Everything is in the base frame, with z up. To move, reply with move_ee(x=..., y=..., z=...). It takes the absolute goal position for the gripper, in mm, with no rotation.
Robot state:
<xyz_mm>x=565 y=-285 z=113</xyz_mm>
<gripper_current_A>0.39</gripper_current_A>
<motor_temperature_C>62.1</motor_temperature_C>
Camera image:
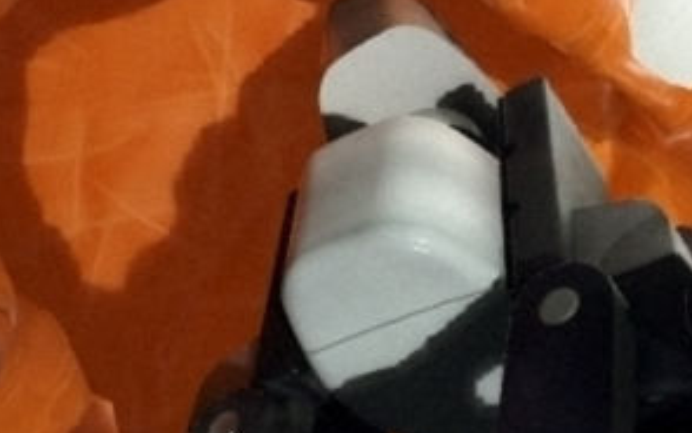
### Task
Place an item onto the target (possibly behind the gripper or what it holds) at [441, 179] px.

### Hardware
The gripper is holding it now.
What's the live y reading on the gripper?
-285 mm
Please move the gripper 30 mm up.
move_ee(x=565, y=-285, z=143)
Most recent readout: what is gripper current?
0.39 A
